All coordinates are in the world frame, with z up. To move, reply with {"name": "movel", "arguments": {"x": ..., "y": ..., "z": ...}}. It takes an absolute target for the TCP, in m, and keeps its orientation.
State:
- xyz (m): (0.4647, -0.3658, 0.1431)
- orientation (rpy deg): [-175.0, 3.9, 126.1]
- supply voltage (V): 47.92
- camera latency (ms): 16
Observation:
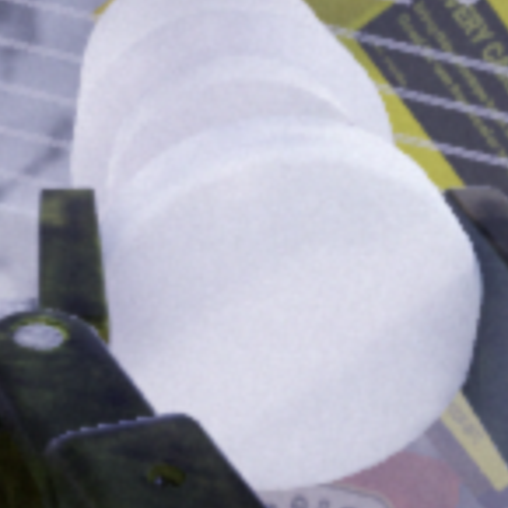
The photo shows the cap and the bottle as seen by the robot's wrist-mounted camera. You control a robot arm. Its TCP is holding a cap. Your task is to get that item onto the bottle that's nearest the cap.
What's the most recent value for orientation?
[-175.0, 3.9, 126.1]
